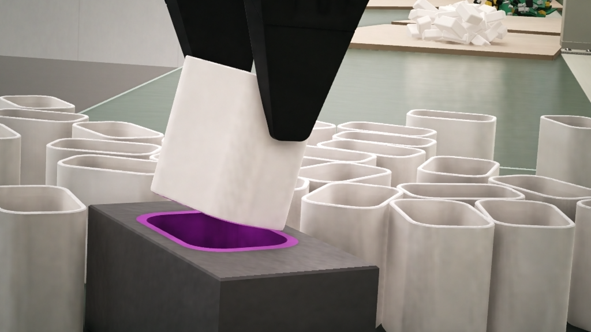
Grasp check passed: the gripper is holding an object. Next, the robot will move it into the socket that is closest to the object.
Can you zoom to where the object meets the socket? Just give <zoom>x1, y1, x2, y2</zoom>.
<zoom>50, 10, 360, 320</zoom>
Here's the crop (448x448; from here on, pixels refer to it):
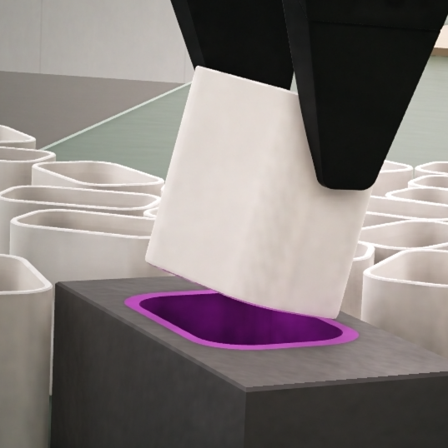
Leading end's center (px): (239, 290)
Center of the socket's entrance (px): (238, 317)
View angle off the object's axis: 84°
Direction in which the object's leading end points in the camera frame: [-0.26, 0.96, 0.06]
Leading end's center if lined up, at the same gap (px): (240, 290)
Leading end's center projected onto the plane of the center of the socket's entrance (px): (238, 317)
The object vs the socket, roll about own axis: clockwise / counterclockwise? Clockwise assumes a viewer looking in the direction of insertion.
Counterclockwise
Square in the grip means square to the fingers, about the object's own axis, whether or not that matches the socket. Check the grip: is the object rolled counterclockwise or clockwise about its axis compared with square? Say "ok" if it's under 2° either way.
Counterclockwise
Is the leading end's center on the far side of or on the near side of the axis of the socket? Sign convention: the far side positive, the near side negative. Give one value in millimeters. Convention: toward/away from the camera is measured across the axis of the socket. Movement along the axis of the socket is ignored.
-0.1
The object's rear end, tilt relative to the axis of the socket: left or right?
Right
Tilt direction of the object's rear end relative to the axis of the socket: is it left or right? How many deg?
12° right
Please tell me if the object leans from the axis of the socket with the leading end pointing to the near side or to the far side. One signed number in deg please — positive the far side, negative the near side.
-6
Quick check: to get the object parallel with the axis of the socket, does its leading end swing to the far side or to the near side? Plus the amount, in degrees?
6° to the far side
